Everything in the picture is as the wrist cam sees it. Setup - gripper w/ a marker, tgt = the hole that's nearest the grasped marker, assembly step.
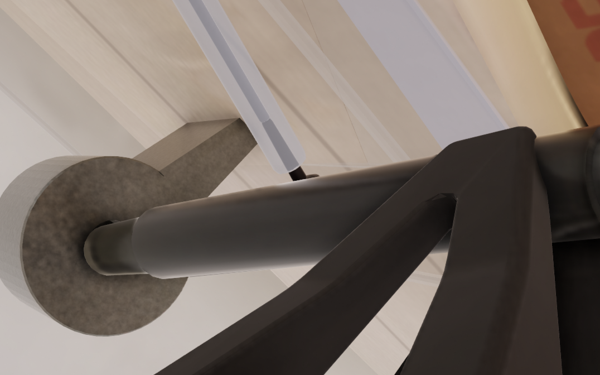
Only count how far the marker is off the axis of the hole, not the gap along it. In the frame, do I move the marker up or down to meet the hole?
up

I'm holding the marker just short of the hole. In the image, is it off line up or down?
down

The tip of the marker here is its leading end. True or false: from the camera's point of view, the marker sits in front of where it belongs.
True

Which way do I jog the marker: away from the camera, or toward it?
away

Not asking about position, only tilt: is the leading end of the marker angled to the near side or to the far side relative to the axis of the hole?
Near side

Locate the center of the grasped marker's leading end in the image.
(102, 251)

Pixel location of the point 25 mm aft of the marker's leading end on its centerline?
(149, 245)

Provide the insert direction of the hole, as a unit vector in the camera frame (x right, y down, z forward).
[-0.55, -0.07, 0.84]

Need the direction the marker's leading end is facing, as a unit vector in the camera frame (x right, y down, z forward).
[-0.64, 0.09, 0.77]

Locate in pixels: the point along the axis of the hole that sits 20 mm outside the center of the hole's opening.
(141, 254)

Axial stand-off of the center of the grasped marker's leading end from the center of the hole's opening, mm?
2 mm

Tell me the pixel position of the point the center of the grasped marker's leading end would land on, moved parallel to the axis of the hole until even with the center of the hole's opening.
(100, 251)

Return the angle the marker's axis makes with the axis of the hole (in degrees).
11.2
